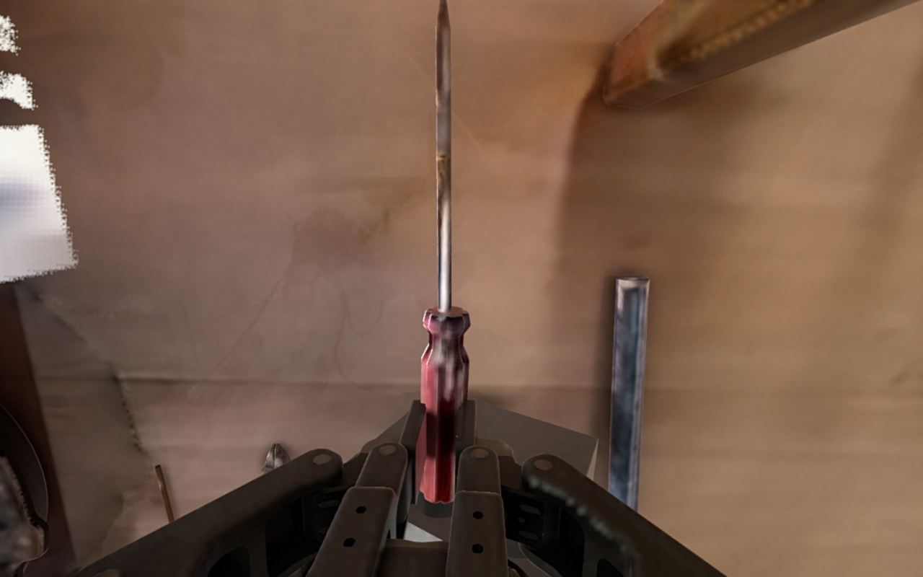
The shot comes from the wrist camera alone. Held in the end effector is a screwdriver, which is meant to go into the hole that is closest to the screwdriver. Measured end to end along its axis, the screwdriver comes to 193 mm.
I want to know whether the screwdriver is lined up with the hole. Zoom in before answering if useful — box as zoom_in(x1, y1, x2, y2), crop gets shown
zoom_in(280, 307, 550, 577)
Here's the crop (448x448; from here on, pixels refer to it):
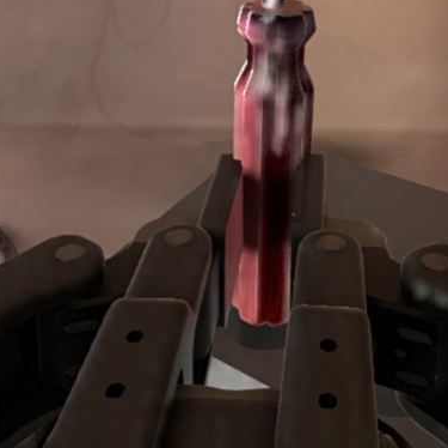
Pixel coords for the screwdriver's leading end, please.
(267, 306)
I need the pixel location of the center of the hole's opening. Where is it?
(265, 315)
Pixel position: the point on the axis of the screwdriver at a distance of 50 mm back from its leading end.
(271, 136)
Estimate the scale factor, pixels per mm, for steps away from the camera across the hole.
2.9
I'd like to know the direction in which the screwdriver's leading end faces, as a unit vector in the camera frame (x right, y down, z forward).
[-0.03, 0.97, 0.23]
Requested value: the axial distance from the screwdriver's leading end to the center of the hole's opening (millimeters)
4.8 mm
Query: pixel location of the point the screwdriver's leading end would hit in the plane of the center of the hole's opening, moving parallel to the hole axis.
(267, 320)
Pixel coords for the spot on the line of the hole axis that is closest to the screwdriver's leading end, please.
(265, 300)
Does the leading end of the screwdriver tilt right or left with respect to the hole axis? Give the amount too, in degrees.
Left, 1 degree
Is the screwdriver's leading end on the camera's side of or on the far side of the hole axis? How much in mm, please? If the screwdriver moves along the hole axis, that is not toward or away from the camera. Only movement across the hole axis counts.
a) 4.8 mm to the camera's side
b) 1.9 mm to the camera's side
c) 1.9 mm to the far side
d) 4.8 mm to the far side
b
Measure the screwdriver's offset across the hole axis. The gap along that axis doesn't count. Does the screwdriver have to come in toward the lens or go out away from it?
out
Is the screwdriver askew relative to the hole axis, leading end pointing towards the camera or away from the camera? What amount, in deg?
Towards, 1 degree
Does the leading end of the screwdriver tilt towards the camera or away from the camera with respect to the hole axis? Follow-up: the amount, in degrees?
Towards, 1 degree
